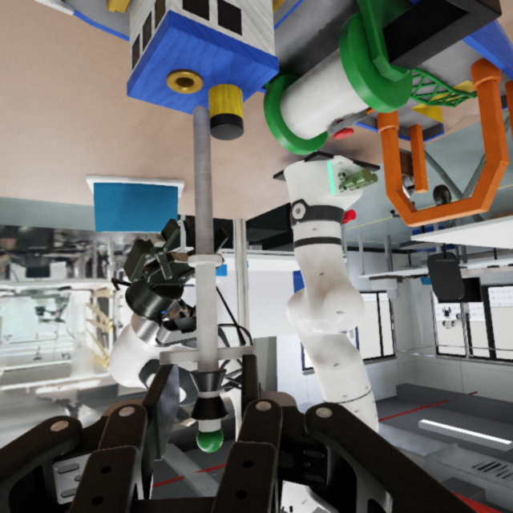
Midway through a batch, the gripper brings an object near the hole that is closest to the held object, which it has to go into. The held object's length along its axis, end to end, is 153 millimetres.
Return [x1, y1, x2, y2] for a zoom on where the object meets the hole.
[140, 60, 260, 180]
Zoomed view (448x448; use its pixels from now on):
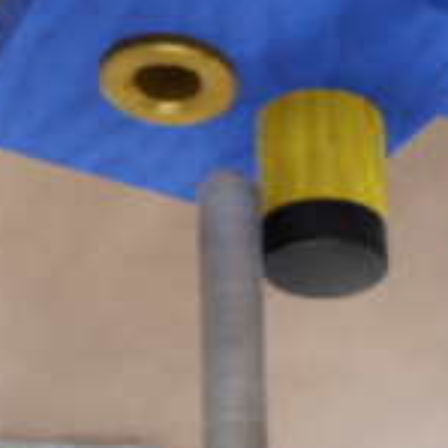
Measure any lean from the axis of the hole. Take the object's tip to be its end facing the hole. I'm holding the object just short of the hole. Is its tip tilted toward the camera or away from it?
Away from the camera.
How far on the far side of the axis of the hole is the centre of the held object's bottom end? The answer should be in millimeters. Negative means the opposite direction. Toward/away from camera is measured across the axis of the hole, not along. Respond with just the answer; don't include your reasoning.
3
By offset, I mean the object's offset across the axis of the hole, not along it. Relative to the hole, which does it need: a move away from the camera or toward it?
toward
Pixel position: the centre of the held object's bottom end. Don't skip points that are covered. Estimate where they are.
(228, 178)
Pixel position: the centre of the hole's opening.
(167, 89)
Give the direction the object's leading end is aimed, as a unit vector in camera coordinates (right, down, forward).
[-0.05, -0.98, 0.17]
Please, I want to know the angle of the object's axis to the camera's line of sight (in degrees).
58°
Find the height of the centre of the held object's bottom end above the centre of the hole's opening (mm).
10 mm
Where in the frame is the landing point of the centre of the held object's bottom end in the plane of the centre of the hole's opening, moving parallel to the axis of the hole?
(226, 107)
